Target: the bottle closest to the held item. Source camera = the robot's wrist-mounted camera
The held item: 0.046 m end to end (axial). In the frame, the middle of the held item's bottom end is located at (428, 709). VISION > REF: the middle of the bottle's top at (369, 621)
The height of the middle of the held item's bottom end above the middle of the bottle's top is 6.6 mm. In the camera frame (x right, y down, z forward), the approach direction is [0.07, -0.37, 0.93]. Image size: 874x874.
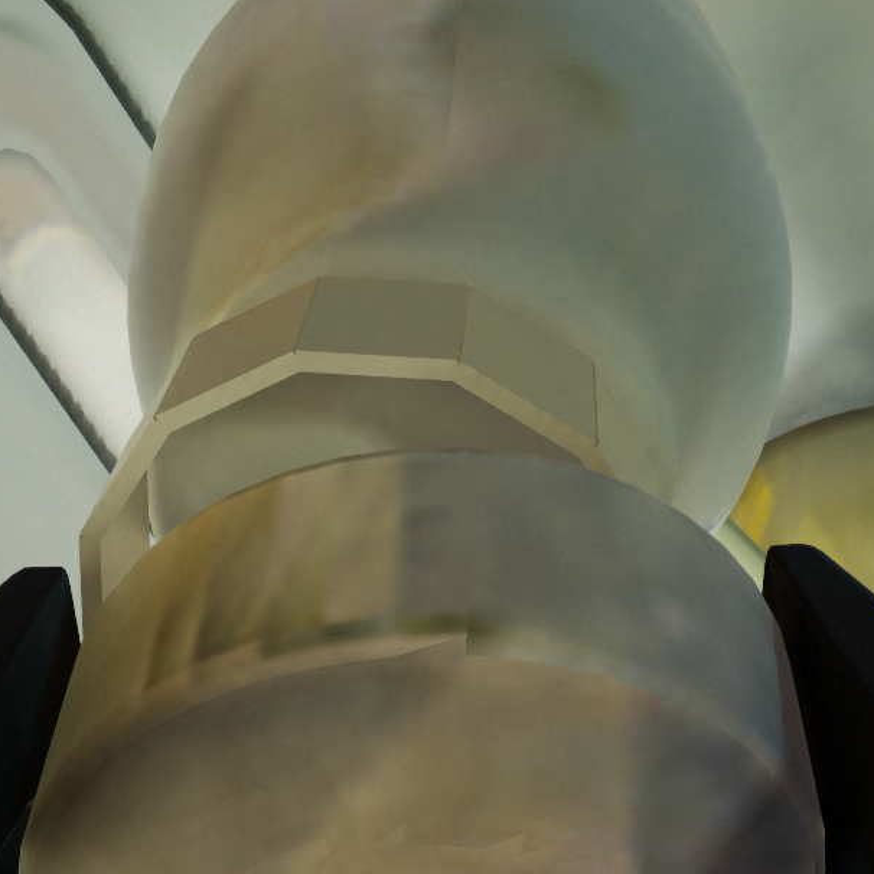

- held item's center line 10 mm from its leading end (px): (433, 834)
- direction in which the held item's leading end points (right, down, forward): [-0.03, -0.52, 0.85]
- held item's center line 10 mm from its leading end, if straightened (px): (417, 810)
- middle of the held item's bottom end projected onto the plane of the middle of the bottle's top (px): (435, 652)
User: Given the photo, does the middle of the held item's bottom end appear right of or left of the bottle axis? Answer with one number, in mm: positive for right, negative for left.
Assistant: 4.6
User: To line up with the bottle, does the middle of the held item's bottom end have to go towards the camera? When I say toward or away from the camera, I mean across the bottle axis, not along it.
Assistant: yes
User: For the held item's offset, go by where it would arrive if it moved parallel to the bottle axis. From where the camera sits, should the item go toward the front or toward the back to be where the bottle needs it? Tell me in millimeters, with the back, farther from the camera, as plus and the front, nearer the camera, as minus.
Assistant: -1.5 mm
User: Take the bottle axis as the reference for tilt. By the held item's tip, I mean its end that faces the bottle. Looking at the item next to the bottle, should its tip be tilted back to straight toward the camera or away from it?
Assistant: Its tip should be tilted back away from the camera.
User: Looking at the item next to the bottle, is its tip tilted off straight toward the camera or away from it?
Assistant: Its tip is tilted off toward the camera.
